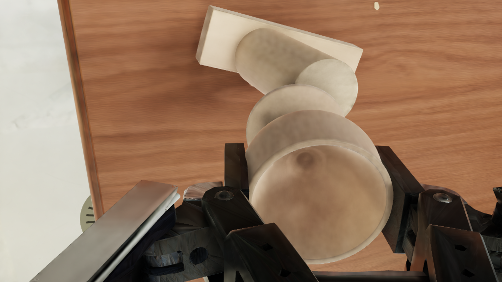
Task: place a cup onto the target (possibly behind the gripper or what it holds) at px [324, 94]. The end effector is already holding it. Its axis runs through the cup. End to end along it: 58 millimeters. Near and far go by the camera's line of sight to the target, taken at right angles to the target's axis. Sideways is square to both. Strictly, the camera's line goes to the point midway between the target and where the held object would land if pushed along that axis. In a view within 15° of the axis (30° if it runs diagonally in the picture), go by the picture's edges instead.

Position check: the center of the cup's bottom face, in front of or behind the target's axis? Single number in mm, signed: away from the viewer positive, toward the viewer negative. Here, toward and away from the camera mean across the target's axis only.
-3.0
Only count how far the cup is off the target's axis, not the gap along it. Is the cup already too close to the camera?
Yes
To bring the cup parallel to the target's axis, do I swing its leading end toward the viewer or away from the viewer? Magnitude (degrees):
toward, 8.4 deg
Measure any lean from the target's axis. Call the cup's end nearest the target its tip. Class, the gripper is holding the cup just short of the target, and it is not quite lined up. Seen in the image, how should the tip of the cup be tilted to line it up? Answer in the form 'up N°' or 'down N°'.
down 9.3°
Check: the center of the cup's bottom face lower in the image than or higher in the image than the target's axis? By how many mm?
lower, 19.4 mm
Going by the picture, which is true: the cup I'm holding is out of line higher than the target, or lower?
lower
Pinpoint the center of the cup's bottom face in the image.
(295, 129)
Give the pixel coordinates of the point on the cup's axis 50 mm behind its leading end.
(314, 193)
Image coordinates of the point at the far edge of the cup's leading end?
(326, 160)
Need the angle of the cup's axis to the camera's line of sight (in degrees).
25.6 deg
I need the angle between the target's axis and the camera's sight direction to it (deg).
30.7 deg
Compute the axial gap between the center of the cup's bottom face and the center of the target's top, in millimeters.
8.0 mm
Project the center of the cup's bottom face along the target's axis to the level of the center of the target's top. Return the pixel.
(288, 122)
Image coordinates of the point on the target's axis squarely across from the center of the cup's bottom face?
(332, 100)
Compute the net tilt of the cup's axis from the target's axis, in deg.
12.5 deg
